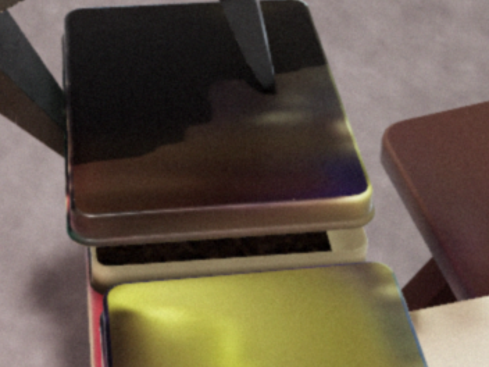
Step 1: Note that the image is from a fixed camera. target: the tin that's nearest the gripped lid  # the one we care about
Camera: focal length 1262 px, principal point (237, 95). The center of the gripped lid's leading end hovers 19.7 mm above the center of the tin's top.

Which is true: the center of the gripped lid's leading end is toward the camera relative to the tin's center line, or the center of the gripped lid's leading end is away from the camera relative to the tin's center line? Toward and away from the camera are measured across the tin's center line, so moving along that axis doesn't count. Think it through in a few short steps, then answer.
Bottom at (203, 119), tin at (211, 145)
Gap along the axis ≈ 19.7 mm
Pushed straight on, it lands at (202, 165)
Its miss has a component of 20.0 px toward the camera
Scale that way ≈ 1.72 px/mm
Offset = 20.0 / 1.72 = 11.6 mm
So: toward

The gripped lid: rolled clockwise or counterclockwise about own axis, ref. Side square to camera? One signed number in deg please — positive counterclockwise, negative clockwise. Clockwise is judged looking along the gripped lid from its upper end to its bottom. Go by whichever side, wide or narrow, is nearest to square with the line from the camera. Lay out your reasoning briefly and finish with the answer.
Across its bottom, its midline runs from (63, 127) to (339, 111)
Square to the camera, that would run from (64, 118) to (342, 120)
So it's rolled about 6° counterclockwise
So: 6

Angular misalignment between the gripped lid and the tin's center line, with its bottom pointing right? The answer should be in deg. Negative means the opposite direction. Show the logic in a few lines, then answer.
Bottom at (203, 119)
10 mm back along its center line: (203, 95)
If it were straight, that would be at (204, 95)
The difference has a component of 0.4 px left
At about 2.98 px/mm, that's 0.4 / 2.98 = 0.1 mm
Its upper end leans asin(0.1 / 10) = 1° that way, so its bottom points right
So: 1
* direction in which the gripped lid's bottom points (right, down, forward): [-0.02, 0.83, 0.56]
